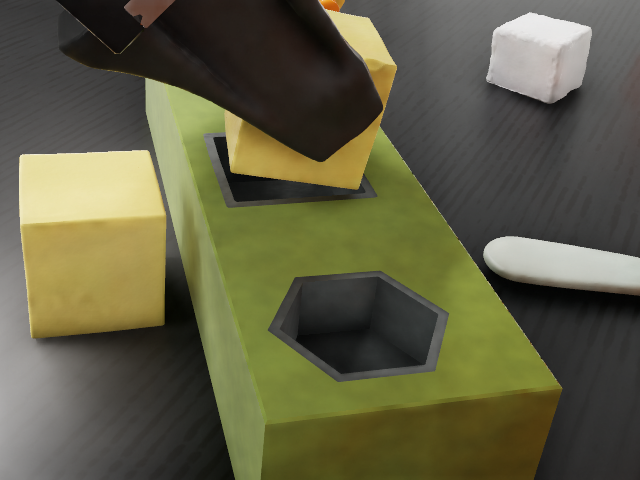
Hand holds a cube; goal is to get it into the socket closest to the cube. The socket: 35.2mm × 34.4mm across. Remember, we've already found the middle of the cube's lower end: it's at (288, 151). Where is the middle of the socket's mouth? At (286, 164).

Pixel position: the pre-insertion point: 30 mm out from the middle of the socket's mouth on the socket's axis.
(295, 58)

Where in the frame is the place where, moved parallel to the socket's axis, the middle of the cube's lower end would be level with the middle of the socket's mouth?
(287, 164)

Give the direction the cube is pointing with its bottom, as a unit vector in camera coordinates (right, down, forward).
[-0.24, 0.83, 0.51]

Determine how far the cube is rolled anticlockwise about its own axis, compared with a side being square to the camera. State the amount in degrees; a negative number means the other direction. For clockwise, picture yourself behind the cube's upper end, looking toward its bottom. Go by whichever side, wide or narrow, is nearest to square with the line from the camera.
13

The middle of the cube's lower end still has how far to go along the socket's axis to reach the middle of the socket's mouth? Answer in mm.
4.1 mm

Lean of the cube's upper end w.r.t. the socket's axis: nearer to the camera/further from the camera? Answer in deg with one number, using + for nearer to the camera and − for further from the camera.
-2

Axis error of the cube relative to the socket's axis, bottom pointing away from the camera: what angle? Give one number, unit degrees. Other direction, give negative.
-2

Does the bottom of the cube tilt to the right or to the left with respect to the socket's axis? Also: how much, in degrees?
left, 8°

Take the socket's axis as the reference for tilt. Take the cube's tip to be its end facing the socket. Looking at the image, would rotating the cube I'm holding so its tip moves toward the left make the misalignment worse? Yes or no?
Yes

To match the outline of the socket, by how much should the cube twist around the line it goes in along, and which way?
Anticlockwise, 7°.

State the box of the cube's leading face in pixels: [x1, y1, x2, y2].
[222, 113, 359, 192]
